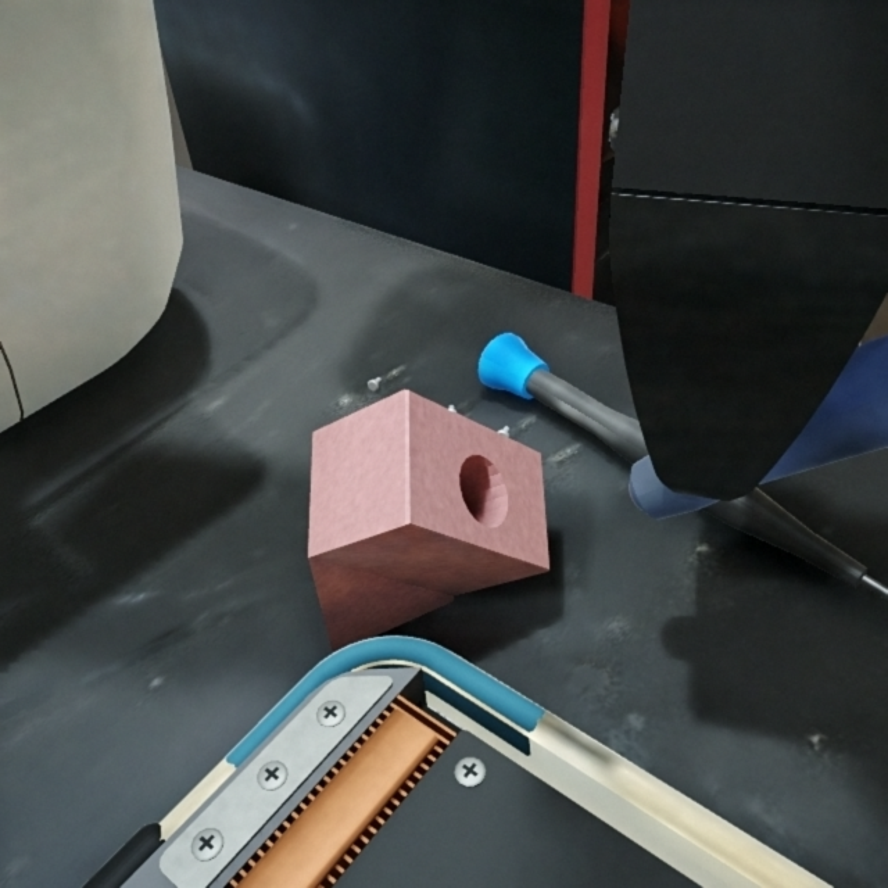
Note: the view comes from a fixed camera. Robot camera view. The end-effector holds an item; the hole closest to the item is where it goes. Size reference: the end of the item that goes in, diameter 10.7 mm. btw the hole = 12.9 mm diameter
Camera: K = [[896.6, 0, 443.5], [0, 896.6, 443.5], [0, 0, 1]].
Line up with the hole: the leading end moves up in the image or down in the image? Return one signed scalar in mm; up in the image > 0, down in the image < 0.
8

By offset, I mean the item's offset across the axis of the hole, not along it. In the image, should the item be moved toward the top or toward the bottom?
Top

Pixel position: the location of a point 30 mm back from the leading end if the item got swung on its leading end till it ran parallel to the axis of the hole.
[830, 437]

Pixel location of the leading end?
[636, 495]

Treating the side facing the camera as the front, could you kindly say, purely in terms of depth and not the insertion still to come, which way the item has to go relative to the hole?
Toward the front

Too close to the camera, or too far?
Too far.

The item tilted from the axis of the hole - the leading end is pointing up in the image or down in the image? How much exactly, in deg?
Down, 5.3°

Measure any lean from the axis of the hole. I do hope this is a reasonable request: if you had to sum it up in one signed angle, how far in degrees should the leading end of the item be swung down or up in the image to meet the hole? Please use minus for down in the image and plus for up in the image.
+5.3°

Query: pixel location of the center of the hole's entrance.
[484, 490]

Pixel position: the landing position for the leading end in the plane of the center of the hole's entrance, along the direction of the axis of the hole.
[504, 535]

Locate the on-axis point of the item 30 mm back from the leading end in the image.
[825, 417]

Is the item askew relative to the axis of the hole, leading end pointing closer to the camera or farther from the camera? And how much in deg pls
Closer, 4.6°

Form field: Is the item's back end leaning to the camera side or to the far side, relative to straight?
The back end leans 4.6° to the far side.
